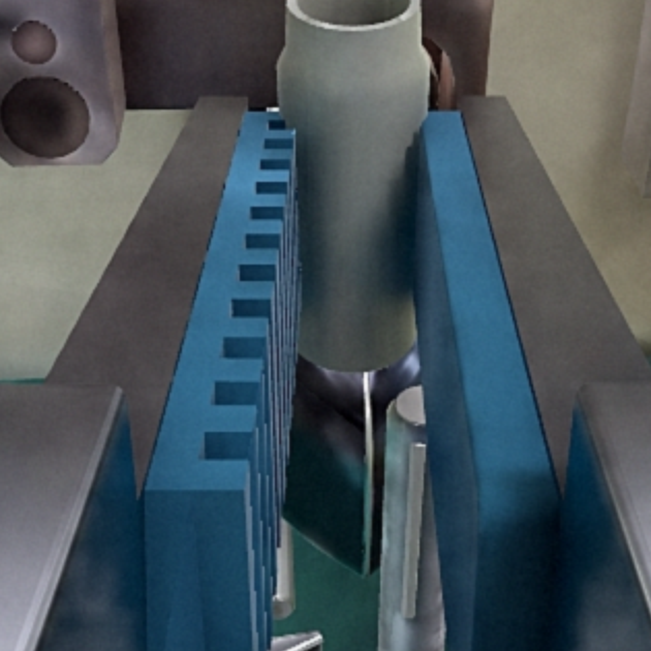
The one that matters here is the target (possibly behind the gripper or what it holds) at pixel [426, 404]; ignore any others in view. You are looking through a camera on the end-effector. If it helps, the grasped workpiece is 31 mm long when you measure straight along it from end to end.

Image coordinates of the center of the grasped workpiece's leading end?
(352, 333)
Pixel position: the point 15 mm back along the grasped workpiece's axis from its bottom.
(352, 187)
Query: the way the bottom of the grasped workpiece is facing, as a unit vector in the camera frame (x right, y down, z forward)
[0.00, 0.76, 0.65]
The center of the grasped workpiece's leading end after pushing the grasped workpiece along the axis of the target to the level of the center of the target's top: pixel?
(351, 434)
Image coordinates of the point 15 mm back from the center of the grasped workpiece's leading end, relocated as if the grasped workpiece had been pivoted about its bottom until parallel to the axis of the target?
(355, 178)
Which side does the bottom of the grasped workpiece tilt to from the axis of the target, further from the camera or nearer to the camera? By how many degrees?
Further, 5.6°
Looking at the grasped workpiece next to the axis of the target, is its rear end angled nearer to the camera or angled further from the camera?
Nearer
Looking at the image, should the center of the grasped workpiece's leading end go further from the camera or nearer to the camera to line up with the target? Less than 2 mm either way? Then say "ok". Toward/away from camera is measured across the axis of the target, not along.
Further
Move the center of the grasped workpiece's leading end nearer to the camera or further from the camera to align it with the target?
Further
